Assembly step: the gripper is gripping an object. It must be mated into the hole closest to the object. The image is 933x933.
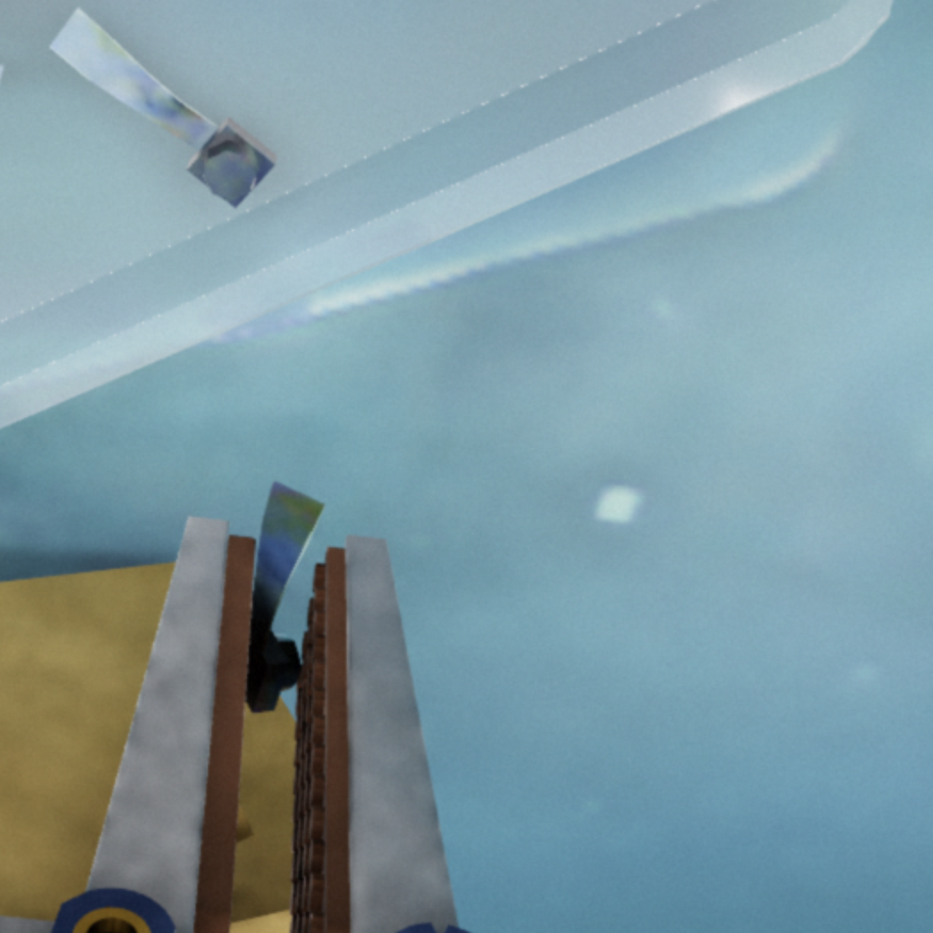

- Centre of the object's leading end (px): [259, 688]
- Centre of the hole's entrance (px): [192, 809]
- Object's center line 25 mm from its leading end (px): [310, 520]
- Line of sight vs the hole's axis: 44°
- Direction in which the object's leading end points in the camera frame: [-0.21, 0.80, 0.56]

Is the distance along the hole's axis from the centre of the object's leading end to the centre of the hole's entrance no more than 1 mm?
No
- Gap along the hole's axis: 17 mm
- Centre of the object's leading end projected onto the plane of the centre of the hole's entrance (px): [230, 789]
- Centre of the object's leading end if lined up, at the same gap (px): [221, 706]

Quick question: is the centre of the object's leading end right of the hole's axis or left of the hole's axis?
Right

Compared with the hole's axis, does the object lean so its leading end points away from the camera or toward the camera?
Away

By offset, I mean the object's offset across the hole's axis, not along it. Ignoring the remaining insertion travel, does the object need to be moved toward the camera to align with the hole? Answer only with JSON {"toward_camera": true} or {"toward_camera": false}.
{"toward_camera": true}
